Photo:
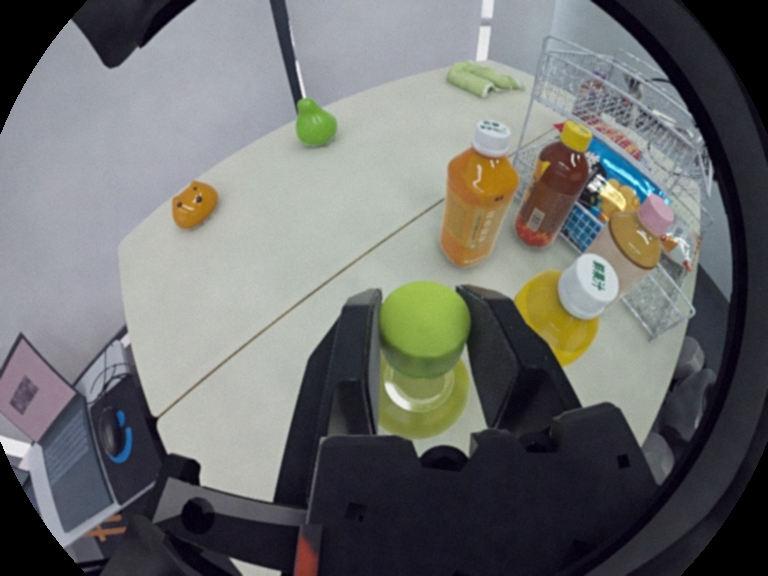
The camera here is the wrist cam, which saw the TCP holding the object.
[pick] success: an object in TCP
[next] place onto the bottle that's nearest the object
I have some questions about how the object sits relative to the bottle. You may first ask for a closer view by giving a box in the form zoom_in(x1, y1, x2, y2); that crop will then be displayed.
zoom_in(350, 300, 500, 450)
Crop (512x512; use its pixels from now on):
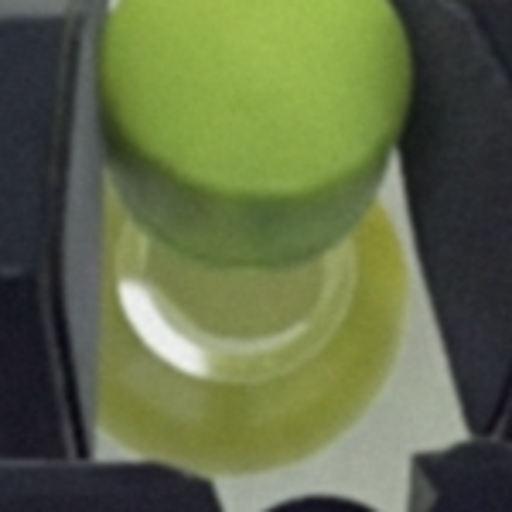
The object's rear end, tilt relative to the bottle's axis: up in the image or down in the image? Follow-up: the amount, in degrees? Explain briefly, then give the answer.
Leading end at [245, 146]
10 mm back along its center line: [251, 97]
If it were straight, that would be at [252, 115]
The difference has a component of 18.1 px up in the image
At about 9.81 px/mm, that's 18.1 / 9.81 = 1.8 mm
Its rear end leans asin(1.8 / 10) = 10° that way, so its leading end points down in the image
Answer: 10 degrees up
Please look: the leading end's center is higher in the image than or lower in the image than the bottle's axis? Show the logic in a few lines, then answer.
Leading end at [245, 146], bottle at [245, 236]
Gap along the axis ≈ 12.7 mm
Pushed straight on, it lands at [239, 179]
Its miss has a component of 57.3 px up in the image
Scale that way ≈ 8.31 px/mm
Offset = 57.3 / 8.31 = 6.9 mm
Answer: Higher
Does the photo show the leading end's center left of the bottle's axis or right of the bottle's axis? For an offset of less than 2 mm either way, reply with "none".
none
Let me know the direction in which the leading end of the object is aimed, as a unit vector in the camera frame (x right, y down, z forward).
[0.06, 0.63, 0.77]
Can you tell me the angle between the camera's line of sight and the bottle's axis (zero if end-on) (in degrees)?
13
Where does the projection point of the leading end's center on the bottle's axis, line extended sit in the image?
[252, 210]
